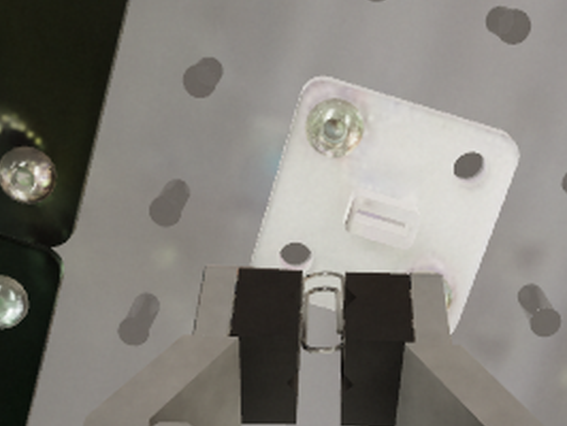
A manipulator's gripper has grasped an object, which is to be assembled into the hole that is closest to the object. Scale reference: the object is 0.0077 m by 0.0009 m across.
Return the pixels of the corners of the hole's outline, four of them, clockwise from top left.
(358, 209), (411, 225), (407, 237), (354, 221)
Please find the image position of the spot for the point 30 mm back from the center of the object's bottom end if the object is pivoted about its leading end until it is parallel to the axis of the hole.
(322, 339)
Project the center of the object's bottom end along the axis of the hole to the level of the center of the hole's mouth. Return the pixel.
(323, 264)
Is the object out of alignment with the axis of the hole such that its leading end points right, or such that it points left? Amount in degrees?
0 deg
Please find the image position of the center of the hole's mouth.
(382, 223)
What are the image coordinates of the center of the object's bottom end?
(322, 273)
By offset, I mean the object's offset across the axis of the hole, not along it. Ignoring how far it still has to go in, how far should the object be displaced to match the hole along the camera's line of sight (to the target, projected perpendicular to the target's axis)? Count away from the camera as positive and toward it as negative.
-7 mm
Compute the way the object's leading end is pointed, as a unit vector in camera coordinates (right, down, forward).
[0.01, -0.31, 0.95]
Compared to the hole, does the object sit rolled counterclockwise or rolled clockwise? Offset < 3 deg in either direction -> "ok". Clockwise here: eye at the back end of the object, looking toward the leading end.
Counterclockwise
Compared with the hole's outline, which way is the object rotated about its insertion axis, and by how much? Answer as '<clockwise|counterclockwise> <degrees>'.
counterclockwise 22
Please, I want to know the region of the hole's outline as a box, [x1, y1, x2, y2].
[354, 209, 411, 237]
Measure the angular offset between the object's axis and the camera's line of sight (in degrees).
18 deg
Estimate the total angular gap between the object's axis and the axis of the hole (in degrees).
0 deg
